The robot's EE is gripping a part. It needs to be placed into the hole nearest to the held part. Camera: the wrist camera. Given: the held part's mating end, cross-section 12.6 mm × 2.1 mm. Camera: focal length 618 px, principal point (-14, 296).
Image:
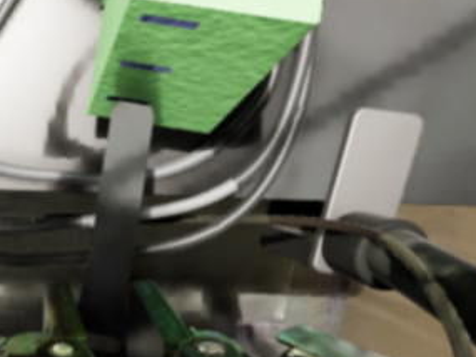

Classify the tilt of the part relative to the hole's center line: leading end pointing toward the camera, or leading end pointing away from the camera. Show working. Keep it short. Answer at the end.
If it were straight, the part would be seen about 67° from end-on
It's seen about 64° from end-on
Its tail end leans 67 - 64 = 3° toward the camera, so its leading end points away from the camera
Answer: away
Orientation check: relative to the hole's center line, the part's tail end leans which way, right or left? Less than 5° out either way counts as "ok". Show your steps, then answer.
Leading end at (134, 103)
50 mm back along its center line: (107, 266)
If it were straight, that would be at (108, 267)
The difference has a component of 1.1 px left
At about 3.5 px/mm, that's 1.1 / 3.5 = 0.3 mm
Its tail end leans asin(0.3 / 50) = 0° that way
Answer: ok
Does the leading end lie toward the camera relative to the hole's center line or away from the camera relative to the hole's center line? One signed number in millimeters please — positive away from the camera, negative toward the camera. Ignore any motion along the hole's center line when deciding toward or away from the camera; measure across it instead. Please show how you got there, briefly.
Leading end at (134, 103), hole at (145, 66)
Gap along the axis ≈ 13.5 mm
Pushed straight in, it lands at (141, 60)
Its miss has a component of 6.2 px toward the camera
Scale that way ≈ 1.57 px/mm
Offset = 6.2 / 1.57 = 3.9 mm
Answer: -3.9
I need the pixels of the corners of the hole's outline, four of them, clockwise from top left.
(124, 60), (170, 67), (166, 72), (121, 66)
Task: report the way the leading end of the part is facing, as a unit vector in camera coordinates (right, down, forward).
[0.18, -0.98, 0.12]
